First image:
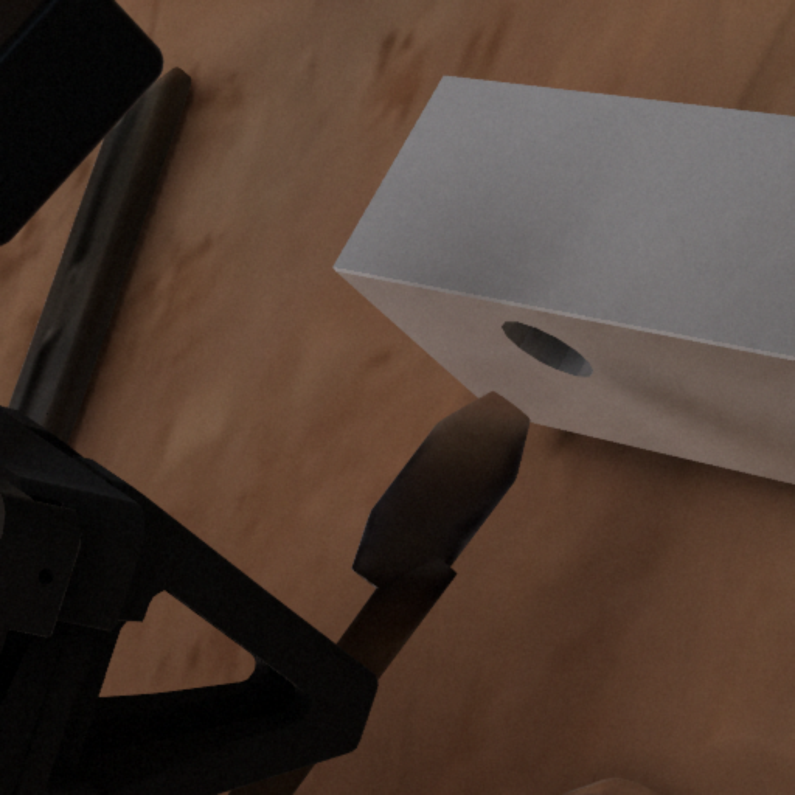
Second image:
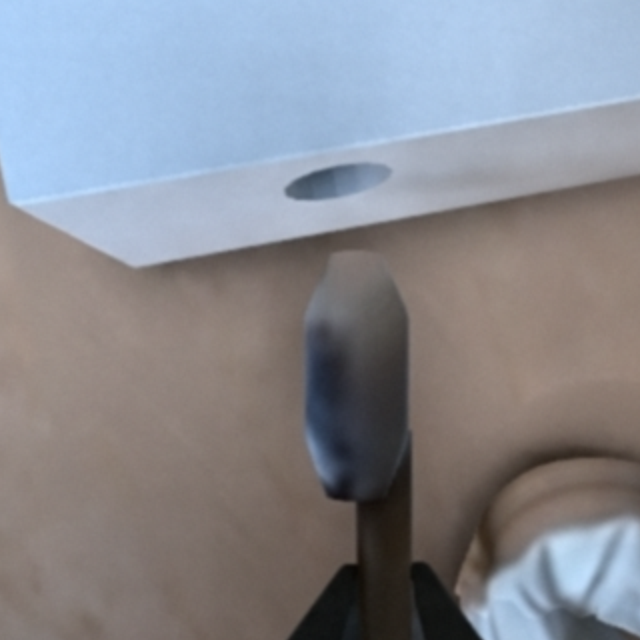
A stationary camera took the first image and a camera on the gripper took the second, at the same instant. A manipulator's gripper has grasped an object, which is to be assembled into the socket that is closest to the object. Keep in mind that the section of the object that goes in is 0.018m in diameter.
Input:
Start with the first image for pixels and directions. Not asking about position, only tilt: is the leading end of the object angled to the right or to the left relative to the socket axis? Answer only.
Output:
right
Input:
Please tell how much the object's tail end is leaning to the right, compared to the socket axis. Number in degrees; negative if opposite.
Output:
-7
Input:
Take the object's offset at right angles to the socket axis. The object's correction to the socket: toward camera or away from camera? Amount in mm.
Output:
Away from camera, 1 mm.
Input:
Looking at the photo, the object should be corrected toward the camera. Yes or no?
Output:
No
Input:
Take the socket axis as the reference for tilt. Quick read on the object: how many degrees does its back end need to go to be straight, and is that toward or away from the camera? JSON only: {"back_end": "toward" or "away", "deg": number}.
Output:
{"back_end": "toward", "deg": 8}
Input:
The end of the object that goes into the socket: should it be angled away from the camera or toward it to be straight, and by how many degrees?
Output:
Away from the camera, 8°
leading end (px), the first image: (510, 405)
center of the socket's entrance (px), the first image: (547, 349)
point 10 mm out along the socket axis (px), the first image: (521, 395)
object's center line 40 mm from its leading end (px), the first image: (380, 582)
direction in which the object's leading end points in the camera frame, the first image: [0.59, -0.80, 0.09]
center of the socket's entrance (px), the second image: (338, 183)
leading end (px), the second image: (356, 255)
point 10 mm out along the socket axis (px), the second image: (350, 240)
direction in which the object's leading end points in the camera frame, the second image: [-0.01, -1.00, -0.02]
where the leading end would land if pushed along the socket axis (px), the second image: (341, 179)
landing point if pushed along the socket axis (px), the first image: (544, 345)
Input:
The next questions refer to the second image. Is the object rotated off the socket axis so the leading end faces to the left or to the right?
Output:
right
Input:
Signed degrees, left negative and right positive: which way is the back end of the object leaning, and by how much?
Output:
-11°
